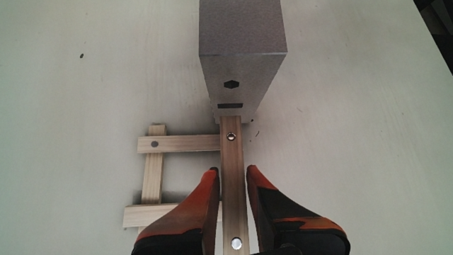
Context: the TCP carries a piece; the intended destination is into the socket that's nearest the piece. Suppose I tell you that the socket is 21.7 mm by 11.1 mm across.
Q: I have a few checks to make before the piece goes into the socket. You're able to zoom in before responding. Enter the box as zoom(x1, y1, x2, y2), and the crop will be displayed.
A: zoom(160, 90, 290, 220)
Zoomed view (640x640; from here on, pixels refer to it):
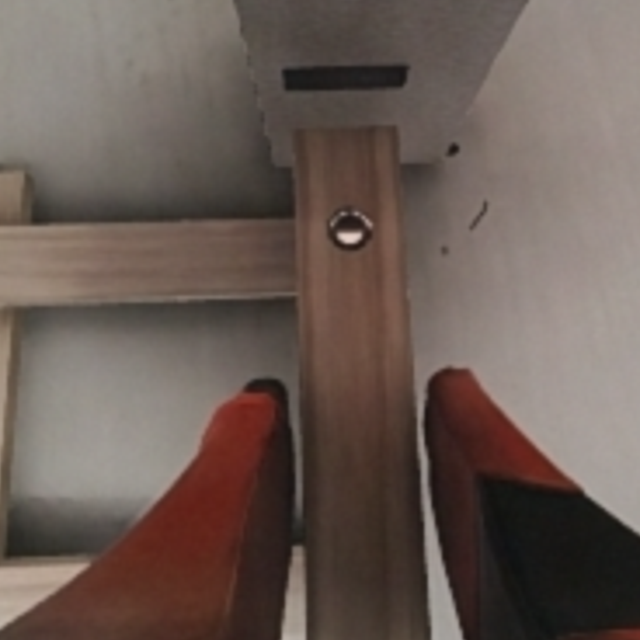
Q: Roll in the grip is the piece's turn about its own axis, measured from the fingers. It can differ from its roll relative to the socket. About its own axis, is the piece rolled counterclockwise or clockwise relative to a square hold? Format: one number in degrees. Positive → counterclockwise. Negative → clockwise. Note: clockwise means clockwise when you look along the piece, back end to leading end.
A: -2
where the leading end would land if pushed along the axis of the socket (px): (342, 85)
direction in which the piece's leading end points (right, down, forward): [-0.04, -0.96, 0.27]
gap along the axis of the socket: 9 mm
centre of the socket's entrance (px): (345, 78)
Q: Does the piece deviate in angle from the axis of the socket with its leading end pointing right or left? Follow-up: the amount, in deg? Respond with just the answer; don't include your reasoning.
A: 0 deg
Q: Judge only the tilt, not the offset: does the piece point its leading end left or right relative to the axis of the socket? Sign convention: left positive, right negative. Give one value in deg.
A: 0
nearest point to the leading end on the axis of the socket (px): (347, 127)
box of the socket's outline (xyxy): [281, 64, 410, 91]
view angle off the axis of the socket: 68 deg
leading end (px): (344, 133)
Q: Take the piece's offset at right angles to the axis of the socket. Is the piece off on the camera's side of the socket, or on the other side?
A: the other side
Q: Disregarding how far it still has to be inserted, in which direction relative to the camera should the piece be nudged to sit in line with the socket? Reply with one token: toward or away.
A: toward
